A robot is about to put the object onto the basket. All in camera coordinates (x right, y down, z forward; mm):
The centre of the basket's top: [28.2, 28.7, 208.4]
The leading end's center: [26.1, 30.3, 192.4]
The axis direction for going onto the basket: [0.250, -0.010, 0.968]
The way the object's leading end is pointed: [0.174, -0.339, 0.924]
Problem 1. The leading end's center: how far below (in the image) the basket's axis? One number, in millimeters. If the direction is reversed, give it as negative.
1.4
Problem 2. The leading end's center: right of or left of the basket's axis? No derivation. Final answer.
Right
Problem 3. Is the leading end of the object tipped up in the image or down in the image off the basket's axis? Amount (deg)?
19° up
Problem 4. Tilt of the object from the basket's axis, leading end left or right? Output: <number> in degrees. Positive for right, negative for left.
-4
